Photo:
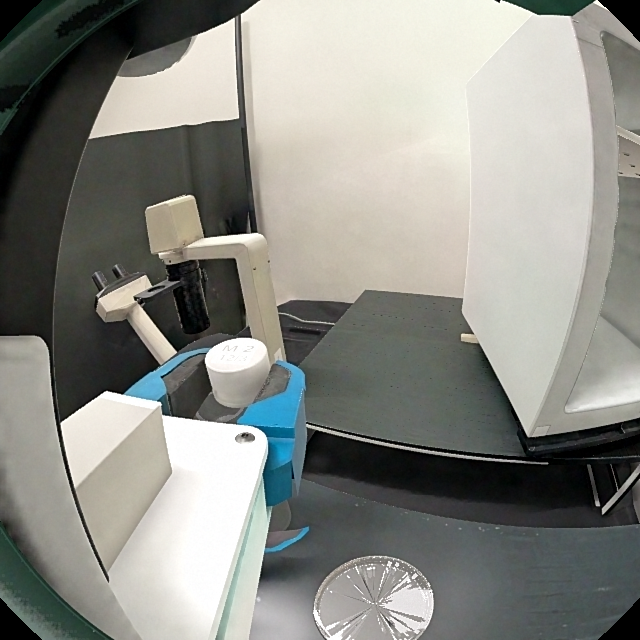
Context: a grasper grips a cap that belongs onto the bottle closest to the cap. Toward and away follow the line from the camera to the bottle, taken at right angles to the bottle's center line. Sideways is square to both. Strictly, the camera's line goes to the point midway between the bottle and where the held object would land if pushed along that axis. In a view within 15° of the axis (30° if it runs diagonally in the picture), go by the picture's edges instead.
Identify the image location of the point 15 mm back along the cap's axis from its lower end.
x=239, y=368
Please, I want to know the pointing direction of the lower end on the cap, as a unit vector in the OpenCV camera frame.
[0.05, 0.90, 0.43]
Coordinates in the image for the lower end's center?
x=243, y=387
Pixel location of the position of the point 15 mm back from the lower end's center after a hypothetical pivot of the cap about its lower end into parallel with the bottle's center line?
x=238, y=368
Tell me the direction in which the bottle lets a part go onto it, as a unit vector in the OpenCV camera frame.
[0.07, 0.90, 0.42]
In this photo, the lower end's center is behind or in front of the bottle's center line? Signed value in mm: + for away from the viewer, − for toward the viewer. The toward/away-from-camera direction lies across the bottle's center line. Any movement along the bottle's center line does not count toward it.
5.8
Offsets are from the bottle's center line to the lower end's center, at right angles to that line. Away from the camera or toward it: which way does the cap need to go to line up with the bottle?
toward
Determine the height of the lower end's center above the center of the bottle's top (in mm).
4.6
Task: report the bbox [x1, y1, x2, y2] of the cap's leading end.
[213, 369, 273, 407]
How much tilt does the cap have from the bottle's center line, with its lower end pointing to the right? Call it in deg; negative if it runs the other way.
-0.7
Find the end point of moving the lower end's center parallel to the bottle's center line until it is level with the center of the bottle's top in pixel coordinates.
x=244, y=392
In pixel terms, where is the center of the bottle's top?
x=220, y=405
